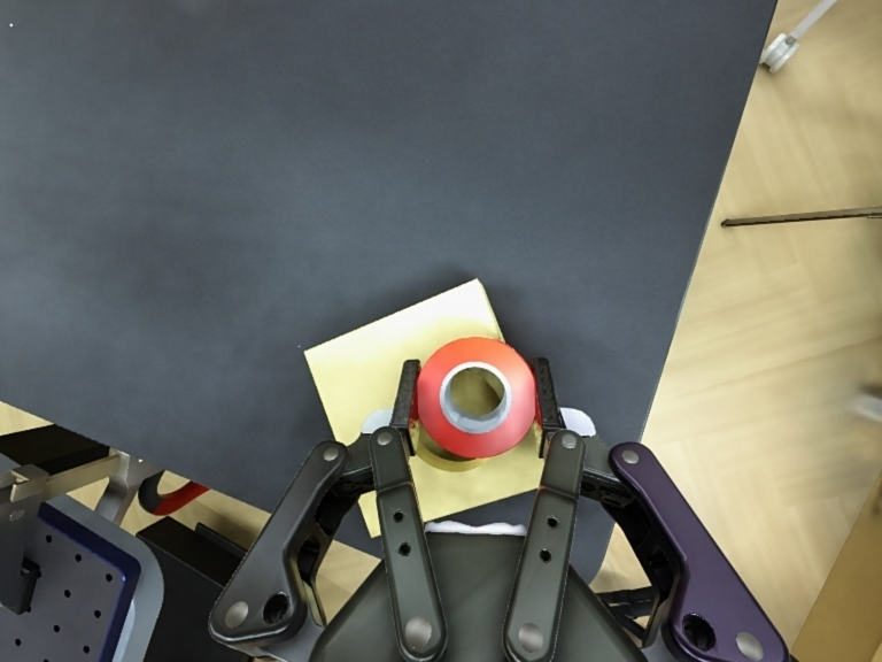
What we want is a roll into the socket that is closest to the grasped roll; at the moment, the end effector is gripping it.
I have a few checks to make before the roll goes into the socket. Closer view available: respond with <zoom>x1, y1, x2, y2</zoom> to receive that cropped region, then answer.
<zoom>360, 220, 690, 550</zoom>
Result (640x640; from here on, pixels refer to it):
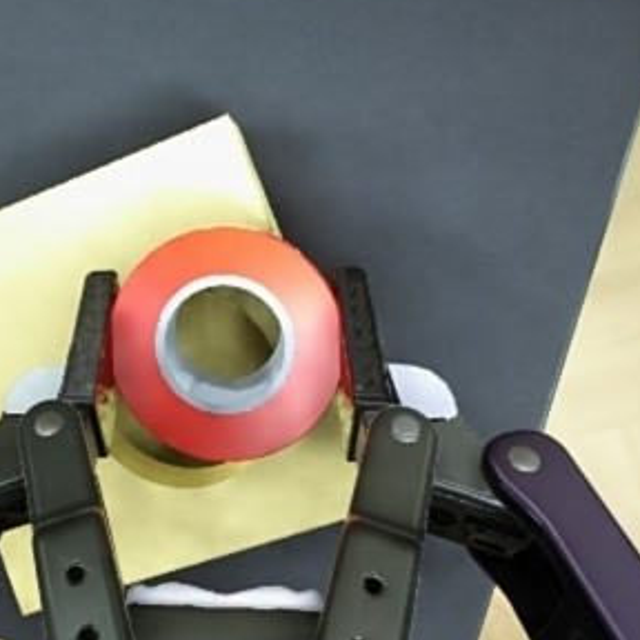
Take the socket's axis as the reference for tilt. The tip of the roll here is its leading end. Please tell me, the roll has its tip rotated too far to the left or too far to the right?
Too far to the left.
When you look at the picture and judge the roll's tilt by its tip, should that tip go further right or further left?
The tip should go further right.
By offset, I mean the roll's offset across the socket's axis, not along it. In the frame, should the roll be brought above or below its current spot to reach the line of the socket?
Below
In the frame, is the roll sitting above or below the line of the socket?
Above
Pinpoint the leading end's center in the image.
(227, 326)
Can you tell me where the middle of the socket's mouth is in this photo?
(178, 387)
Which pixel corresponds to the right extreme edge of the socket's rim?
(281, 392)
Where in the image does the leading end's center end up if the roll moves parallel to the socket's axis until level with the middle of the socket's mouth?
(229, 324)
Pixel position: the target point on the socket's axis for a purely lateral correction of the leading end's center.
(176, 390)
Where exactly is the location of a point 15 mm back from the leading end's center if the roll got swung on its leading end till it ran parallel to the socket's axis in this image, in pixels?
(221, 336)
